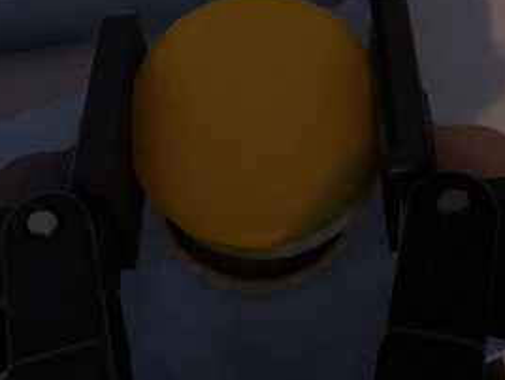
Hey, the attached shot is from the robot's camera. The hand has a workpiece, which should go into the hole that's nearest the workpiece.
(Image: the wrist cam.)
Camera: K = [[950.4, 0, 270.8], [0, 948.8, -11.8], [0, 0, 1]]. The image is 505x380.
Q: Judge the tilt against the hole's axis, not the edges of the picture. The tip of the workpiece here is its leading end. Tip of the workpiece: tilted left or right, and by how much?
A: Right by 4°

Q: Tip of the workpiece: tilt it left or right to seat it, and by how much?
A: Left by 4°

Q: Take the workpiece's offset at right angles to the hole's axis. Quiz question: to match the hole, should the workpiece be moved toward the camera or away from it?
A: Away from it

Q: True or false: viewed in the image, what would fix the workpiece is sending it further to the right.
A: False

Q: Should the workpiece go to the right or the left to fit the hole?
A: It should go to the left.

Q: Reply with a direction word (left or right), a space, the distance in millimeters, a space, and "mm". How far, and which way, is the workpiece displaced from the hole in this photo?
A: right 1.7 mm

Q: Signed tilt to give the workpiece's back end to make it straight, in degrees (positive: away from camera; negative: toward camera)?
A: +5°

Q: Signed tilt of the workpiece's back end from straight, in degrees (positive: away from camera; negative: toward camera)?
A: -5°

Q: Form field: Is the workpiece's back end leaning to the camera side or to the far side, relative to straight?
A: The back end leans 5° to the camera side.
